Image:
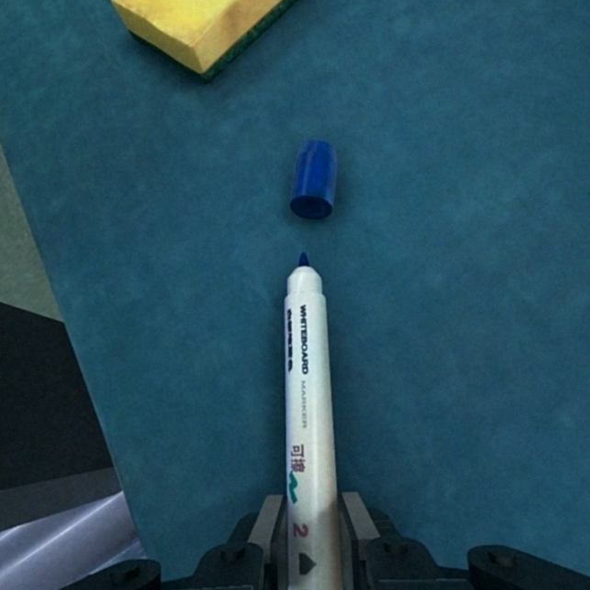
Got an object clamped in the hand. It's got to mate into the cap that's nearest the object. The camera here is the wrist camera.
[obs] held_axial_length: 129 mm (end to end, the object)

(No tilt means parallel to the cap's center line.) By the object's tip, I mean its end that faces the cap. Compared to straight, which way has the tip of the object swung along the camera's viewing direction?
Away from the camera
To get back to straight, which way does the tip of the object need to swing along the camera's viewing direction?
Toward the camera
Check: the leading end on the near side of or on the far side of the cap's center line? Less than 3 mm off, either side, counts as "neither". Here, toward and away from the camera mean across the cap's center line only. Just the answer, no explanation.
near side
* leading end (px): (303, 253)
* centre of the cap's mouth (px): (311, 208)
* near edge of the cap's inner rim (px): (312, 199)
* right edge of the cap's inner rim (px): (326, 210)
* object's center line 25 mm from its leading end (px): (305, 311)
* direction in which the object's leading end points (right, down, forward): [-0.04, -0.93, 0.36]
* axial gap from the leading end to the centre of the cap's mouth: 25.6 mm
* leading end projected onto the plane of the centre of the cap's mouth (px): (310, 197)
